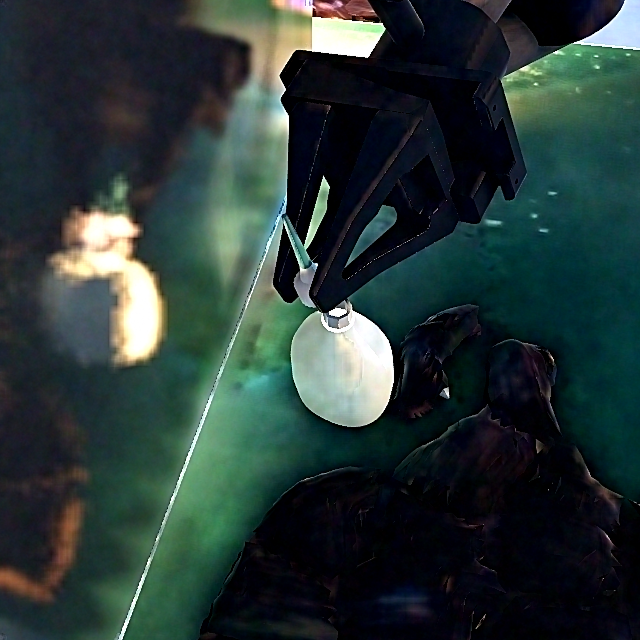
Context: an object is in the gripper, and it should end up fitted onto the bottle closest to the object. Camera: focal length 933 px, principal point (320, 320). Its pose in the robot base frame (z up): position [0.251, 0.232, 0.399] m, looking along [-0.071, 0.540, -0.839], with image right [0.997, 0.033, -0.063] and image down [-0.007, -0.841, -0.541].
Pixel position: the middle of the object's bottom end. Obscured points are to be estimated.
(318, 292)

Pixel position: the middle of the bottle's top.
(337, 307)

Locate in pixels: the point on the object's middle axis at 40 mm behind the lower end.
(289, 227)

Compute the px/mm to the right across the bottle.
2.4

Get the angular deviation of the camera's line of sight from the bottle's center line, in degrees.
33.7 deg

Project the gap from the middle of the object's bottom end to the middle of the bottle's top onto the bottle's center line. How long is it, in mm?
4.4 mm

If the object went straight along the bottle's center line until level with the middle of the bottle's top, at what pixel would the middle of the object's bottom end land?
(319, 298)

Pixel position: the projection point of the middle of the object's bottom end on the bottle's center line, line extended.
(336, 301)

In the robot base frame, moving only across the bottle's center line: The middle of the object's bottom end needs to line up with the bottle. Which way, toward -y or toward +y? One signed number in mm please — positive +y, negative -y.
-4.3

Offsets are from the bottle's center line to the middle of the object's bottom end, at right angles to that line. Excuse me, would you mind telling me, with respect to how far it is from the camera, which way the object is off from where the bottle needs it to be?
Too far from the camera

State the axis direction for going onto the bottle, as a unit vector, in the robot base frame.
[0.00, 0.00, -1.00]

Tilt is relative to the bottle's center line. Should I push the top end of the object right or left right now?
Right

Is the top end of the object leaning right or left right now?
Left

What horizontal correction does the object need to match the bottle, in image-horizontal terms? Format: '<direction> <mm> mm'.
right 7.0 mm

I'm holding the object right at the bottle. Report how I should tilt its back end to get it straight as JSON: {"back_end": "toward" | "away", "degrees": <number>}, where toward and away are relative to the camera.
{"back_end": "toward", "degrees": 7.2}
